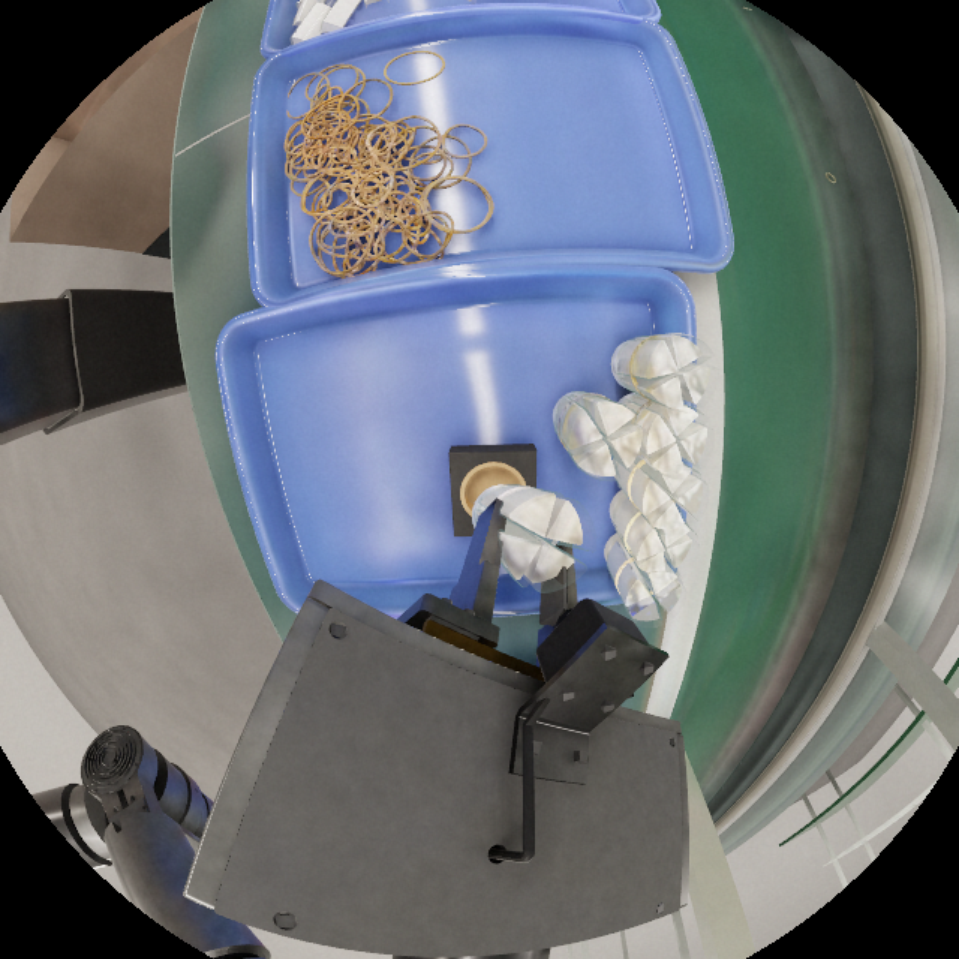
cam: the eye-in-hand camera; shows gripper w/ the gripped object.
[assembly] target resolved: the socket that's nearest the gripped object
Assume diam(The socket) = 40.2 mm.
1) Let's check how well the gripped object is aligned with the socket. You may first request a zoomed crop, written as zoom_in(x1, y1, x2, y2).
zoom_in(410, 440, 640, 670)
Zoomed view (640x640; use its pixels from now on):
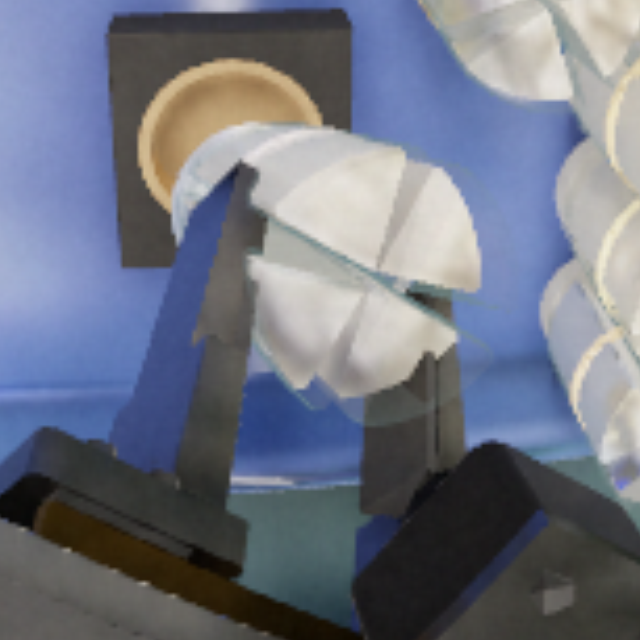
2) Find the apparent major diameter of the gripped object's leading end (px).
168
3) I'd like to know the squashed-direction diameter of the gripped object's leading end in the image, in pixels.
156
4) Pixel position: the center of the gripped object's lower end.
(252, 206)
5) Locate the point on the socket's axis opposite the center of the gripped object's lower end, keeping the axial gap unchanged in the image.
(235, 206)
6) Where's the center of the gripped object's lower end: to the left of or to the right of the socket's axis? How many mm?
3.7 mm right
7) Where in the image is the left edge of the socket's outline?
(150, 155)
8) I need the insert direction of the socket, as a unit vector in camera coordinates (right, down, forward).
[0.01, -0.34, 0.94]
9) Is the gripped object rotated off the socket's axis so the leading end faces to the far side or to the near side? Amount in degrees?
14 deg to the far side
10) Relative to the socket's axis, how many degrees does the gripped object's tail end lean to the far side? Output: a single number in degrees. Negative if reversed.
-14
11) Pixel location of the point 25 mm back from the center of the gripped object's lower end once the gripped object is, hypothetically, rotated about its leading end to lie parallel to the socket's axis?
(257, 260)
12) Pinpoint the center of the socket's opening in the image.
(231, 149)
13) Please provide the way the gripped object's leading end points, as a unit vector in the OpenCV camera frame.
[-0.23, -0.08, 0.97]
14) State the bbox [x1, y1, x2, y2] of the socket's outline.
[150, 71, 312, 223]
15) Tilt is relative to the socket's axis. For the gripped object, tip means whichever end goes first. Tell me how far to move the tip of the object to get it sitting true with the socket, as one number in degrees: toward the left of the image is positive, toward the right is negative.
-15°
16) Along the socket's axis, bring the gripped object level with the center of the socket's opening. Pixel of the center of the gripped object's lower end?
(246, 148)
